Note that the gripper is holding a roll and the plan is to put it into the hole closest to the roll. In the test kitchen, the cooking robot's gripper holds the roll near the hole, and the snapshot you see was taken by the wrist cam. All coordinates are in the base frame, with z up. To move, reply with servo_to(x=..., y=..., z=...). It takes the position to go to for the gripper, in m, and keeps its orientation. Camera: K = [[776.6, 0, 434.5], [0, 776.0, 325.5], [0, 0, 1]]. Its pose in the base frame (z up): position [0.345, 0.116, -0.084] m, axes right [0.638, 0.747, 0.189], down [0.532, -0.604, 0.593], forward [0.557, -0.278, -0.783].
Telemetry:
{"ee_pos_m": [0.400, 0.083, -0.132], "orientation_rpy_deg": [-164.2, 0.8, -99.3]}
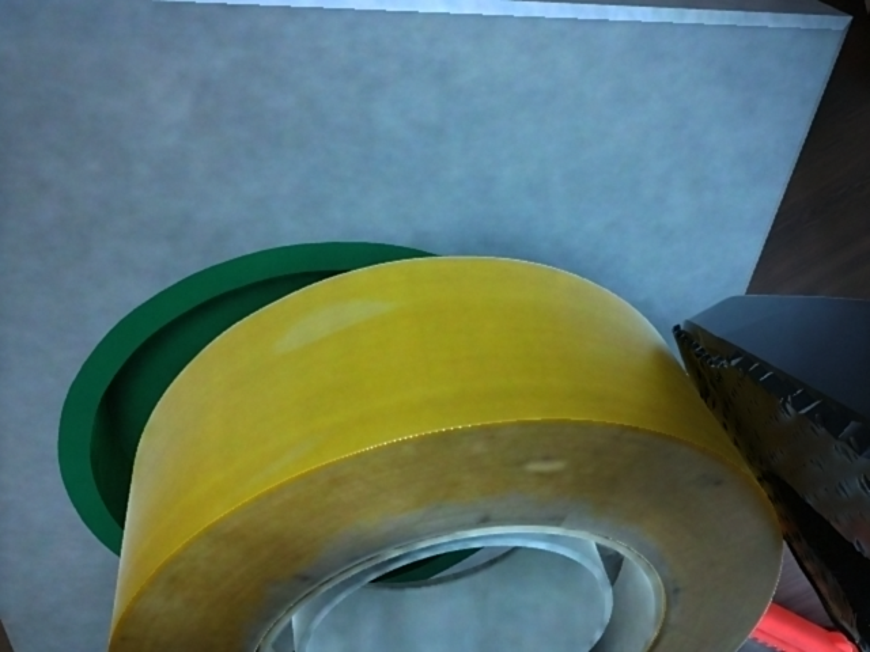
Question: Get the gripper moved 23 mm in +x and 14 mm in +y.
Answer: servo_to(x=0.423, y=0.097, z=-0.132)
